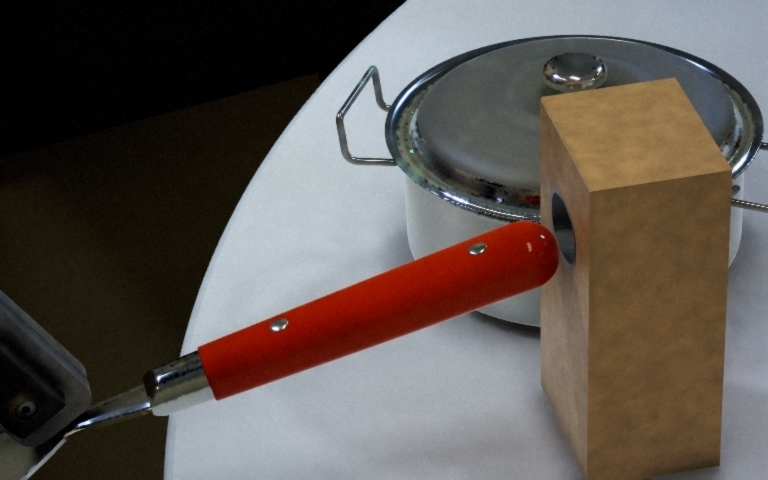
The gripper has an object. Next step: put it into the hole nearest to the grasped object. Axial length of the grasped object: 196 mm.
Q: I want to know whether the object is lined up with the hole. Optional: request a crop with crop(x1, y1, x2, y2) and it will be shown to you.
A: crop(300, 110, 610, 420)
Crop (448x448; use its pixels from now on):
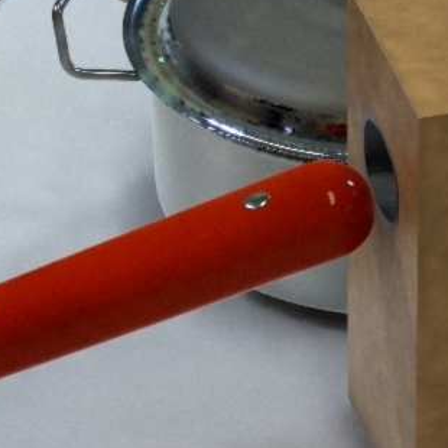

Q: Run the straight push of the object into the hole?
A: No. Tilt the object's rear end 12° toward the top of the picture and 8° to the near side, pivoting on its leading end. Move the object 3.1 mm toward the top of the picture and 2.0 mm to the near side. Then slide it straight in.

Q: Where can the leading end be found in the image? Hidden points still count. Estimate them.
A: (371,191)

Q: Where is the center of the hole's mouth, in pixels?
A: (380,170)

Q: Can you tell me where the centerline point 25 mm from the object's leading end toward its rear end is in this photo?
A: (228,246)

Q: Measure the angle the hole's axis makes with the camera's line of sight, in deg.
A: 77

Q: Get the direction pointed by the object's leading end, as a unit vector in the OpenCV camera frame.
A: [0.93, -0.35, 0.03]

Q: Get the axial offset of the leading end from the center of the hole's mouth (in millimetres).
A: 1.4

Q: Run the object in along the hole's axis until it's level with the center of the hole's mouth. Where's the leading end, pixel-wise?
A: (380,190)

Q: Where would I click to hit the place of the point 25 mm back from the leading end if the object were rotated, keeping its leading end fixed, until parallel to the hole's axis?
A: (222,214)
